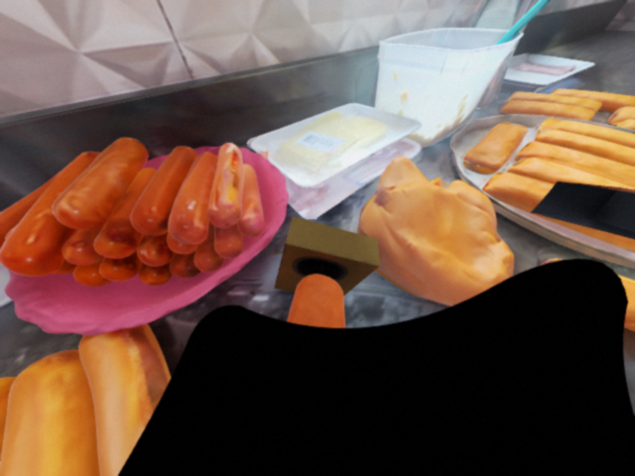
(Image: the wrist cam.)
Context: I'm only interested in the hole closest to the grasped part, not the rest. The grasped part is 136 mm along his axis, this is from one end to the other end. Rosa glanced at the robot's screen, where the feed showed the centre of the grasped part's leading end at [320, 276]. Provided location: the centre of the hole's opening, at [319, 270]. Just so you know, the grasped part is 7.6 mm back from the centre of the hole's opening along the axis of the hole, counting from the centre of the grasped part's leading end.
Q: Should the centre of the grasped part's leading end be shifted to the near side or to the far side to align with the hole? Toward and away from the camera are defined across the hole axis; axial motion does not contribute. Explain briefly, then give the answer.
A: Leading end at [320, 276], hole at [319, 270]
Gap along the axis ≈ 7.6 mm
Pushed straight in, it lands at [321, 264]
Its miss has a component of 5.8 px to the near side
Scale that way ≈ 0.82 px/mm
Offset = 5.8 / 0.82 = 7.1 mm
Answer: Far side

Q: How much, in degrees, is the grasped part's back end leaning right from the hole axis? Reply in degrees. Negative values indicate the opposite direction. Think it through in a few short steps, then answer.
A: Leading end at [320, 276]
20 mm back along its center line: [316, 314]
If it were straight, that would be at [316, 314]
The difference has a component of 0.5 px right
At about 2.07 px/mm, that's 0.5 / 2.07 = 0.2 mm
Its back end leans asin(0.2 / 20) = 1° that way, so its leading end points left
Answer: 1

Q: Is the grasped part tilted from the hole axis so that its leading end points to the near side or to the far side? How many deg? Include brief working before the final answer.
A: If it were straight, the grasped part would be seen about 64° from end-on
It's seen about 63° from end-on
Its back end leans 64 - 63 = 1° to the near side, so its leading end points to the far side
Answer: Far side, 1°

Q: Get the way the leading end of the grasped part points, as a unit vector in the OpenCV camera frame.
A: [0.09, -0.78, 0.62]

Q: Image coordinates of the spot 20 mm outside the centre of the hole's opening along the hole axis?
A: [316, 303]
